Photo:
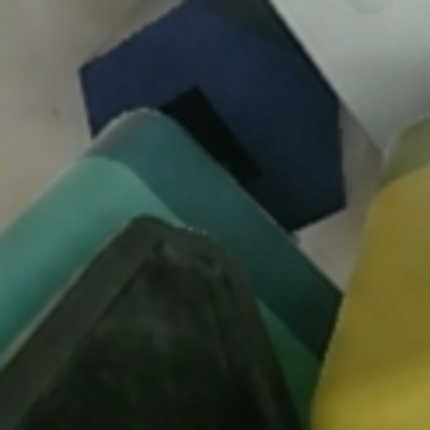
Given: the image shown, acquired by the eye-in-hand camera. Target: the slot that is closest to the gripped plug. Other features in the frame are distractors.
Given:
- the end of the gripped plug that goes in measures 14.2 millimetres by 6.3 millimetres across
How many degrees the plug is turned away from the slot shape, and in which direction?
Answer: 11.7° counterclockwise

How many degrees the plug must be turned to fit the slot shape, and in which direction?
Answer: 11.7° clockwise

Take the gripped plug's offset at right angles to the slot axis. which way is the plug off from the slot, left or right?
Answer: right

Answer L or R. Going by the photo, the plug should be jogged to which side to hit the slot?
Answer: L

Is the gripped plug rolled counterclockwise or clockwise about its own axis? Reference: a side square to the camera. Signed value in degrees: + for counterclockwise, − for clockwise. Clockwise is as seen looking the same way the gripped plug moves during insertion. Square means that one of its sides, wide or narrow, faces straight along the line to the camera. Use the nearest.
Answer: -14.4

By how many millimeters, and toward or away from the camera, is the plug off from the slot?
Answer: 4.9 mm away from the camera.

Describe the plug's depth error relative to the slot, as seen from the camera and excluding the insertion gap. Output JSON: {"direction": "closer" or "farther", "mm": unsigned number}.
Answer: {"direction": "farther", "mm": 4.9}

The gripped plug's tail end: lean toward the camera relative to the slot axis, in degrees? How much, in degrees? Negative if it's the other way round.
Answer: 0.5

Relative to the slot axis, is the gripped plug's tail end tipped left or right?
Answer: left

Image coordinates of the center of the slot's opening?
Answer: (210, 141)

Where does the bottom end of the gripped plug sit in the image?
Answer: (253, 205)

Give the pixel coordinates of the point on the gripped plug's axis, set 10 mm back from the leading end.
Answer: (226, 245)

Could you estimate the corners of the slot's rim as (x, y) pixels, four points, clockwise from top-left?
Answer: (156, 108), (196, 84), (263, 174), (222, 195)

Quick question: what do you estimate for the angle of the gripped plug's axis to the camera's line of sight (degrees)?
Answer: 35.7°

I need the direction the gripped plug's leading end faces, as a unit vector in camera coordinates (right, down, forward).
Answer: [0.49, -0.33, 0.81]

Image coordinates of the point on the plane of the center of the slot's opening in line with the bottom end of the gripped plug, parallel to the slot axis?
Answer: (256, 199)
